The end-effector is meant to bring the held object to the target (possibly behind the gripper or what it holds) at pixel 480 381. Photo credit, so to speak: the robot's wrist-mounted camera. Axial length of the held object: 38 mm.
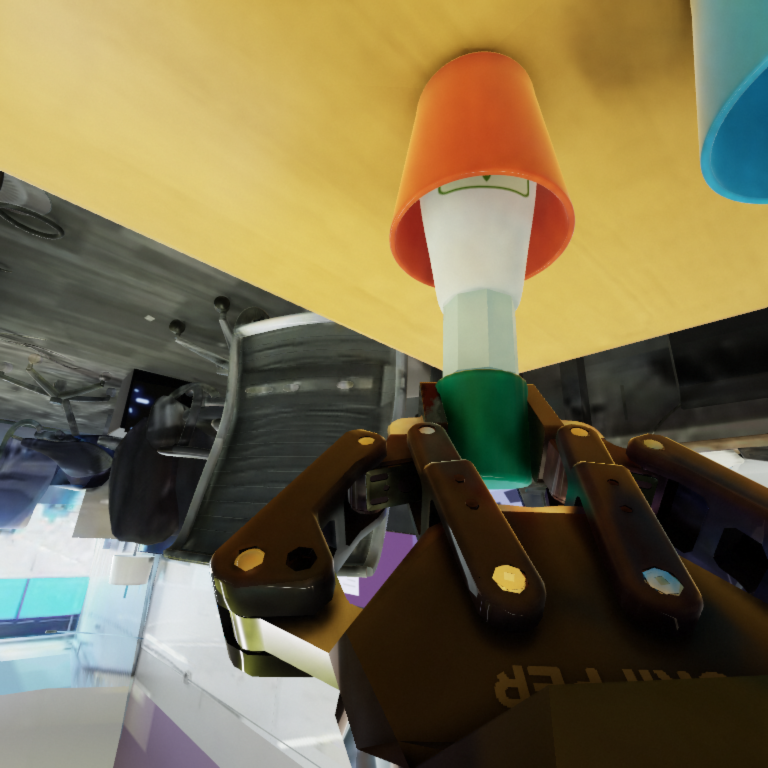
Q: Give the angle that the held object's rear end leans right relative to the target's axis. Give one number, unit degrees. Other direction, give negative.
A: 0

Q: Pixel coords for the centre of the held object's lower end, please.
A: [479, 384]

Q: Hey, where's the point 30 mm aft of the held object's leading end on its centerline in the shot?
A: [482, 461]

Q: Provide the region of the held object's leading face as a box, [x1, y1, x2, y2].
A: [435, 367, 526, 397]

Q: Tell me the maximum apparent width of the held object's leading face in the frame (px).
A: 92 px

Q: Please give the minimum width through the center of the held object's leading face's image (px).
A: 30 px

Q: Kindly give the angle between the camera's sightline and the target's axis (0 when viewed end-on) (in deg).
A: 69°

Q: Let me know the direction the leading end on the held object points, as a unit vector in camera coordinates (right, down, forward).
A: [0.05, -0.94, 0.34]

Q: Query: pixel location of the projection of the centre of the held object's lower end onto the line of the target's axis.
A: [480, 383]

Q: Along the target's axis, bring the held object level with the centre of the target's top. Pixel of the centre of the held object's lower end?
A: [479, 382]

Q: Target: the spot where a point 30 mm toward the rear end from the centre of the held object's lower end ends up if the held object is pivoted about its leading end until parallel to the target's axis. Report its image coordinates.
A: [482, 461]
